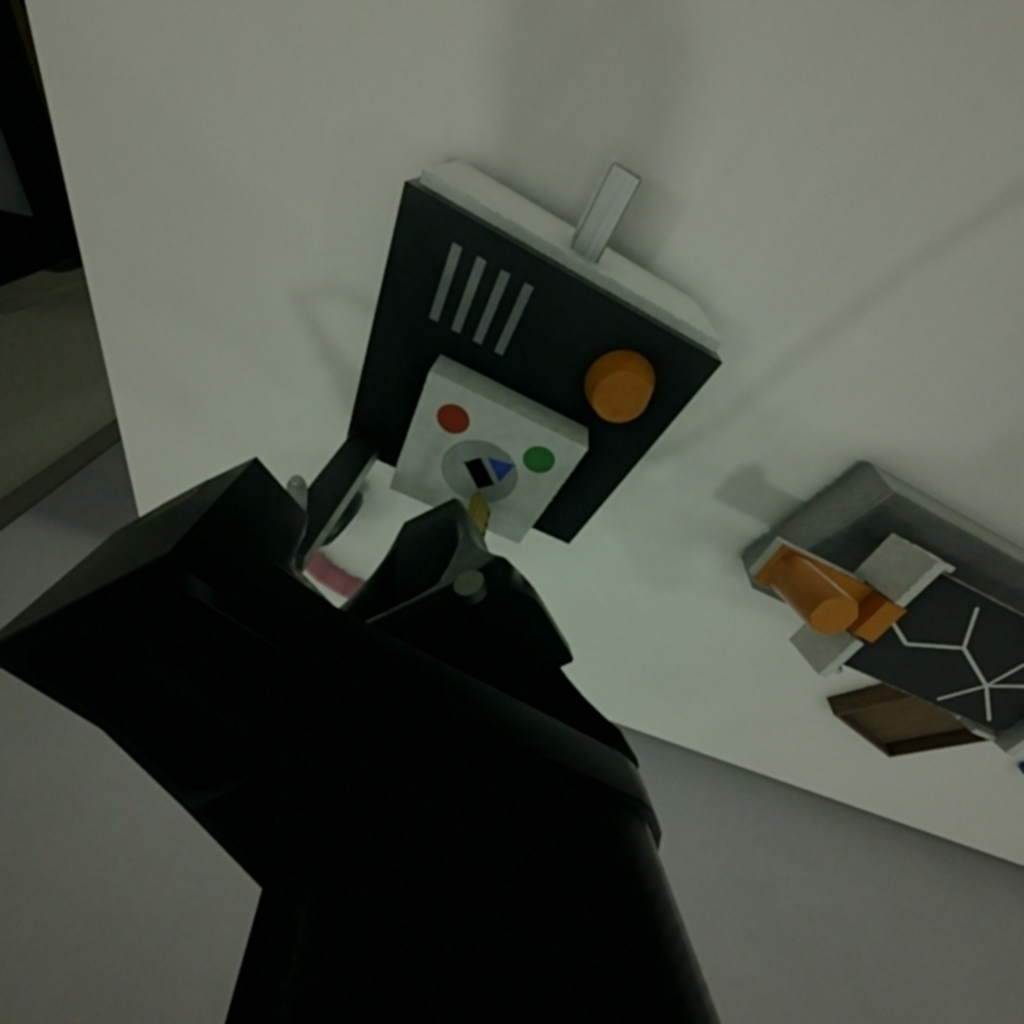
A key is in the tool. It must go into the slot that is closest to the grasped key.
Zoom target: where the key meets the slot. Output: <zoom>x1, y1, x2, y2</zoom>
<zoom>420, 440, 530, 550</zoom>
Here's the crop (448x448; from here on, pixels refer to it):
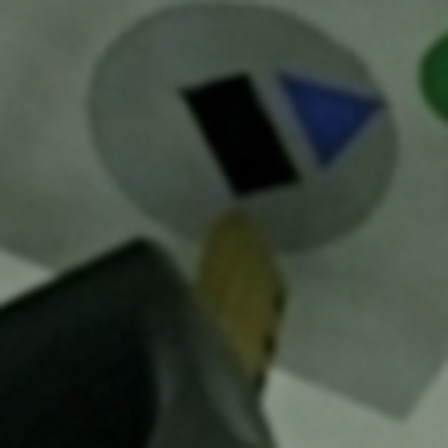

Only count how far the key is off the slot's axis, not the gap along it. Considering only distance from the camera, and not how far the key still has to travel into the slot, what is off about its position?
It is too far from the camera

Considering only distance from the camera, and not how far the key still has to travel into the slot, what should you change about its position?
Move it closer to the camera

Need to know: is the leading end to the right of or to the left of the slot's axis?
right

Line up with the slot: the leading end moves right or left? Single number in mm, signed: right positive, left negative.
-4.1

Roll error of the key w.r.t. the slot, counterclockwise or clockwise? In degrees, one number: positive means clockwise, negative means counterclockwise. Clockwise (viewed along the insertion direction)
-4

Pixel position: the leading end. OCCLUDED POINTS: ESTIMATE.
(254, 240)

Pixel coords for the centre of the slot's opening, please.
(241, 136)

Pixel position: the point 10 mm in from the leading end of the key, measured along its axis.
(236, 306)

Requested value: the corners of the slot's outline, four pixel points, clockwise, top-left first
(186, 92), (244, 77), (294, 179), (238, 192)

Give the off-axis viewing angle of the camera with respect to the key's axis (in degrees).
40 degrees

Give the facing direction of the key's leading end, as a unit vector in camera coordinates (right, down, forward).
[0.11, -0.64, 0.76]

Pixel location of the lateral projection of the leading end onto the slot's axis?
(236, 152)

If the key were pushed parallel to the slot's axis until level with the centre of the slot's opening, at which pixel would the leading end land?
(259, 223)

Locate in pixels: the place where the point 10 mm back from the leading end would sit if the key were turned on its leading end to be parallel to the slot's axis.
(234, 308)
